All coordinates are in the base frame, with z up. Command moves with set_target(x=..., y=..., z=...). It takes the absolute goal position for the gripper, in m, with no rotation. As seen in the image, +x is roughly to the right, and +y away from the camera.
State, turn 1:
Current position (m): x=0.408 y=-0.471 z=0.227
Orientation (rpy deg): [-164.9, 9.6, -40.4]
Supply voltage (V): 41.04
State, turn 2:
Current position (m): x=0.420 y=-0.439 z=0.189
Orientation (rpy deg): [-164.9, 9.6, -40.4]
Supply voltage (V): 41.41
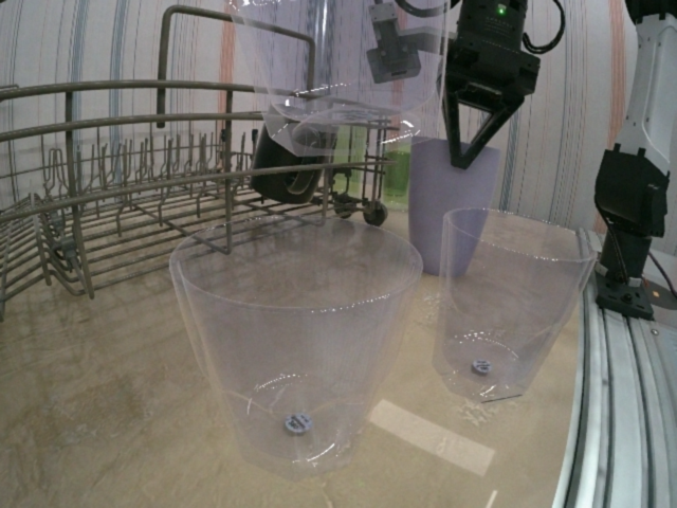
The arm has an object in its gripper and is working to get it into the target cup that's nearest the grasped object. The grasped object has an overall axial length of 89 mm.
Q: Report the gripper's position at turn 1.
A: x=0.408 y=-0.471 z=0.227
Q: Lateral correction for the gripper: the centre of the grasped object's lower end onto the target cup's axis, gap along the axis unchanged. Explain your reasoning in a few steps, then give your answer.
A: Now at x=0.420 y=-0.439 z=0.189
Move by x=-0.016 y=-0.025 z=0.000
x: 0.420 - 0.016 = 0.404
y: -0.439 - 0.025 = -0.464
z: 0.189 + 0.000 = 0.189
So: set_target(x=0.404, y=-0.464, z=0.189)
